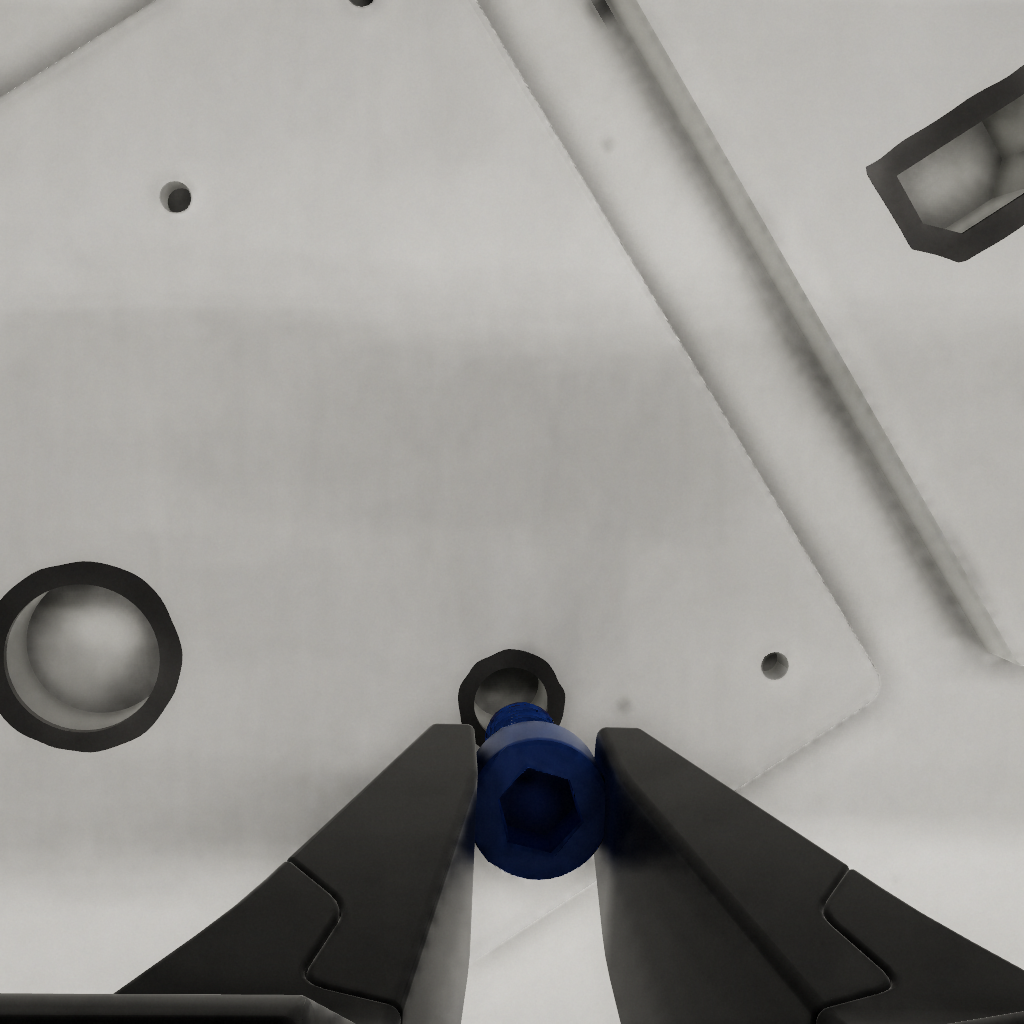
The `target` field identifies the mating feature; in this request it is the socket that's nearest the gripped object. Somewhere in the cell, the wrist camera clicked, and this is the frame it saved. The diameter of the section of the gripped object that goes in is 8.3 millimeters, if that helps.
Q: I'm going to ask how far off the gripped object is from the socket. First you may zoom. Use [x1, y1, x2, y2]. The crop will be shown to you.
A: [340, 620, 630, 910]
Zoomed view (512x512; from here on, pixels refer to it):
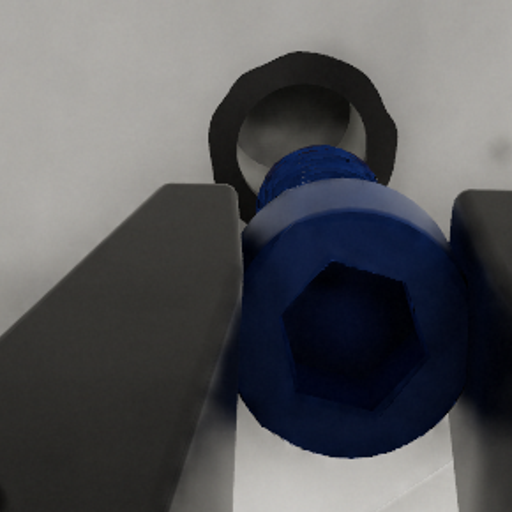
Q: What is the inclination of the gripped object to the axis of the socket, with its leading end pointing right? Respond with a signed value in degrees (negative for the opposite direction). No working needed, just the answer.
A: +1
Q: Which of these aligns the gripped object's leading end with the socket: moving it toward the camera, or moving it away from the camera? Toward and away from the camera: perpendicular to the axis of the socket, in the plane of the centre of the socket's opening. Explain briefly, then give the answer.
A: Leading end at [319, 206], socket at [302, 148]
Gap along the axis ≈ 4.6 mm
Pushed straight in, it lands at [311, 185]
Its miss has a component of 37.9 px away from the camera
Scale that way ≈ 14.47 px/mm
Offset = 37.9 / 14.47 = 2.6 mm
So: toward
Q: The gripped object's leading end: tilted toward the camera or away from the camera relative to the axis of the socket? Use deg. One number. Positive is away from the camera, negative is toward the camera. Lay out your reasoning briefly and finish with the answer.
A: If it were straight, the gripped object would be seen about 18° from end-on
It's seen about 13° from end-on
Its back end leans 18 - 13 = 5° toward the camera, so its leading end points away from the camera
So: +5
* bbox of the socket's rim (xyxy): [237, 84, 367, 212]
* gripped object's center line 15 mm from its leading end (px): [336, 265]
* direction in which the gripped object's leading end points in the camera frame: [-0.06, -0.03, 1.00]
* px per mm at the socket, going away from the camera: 14.5
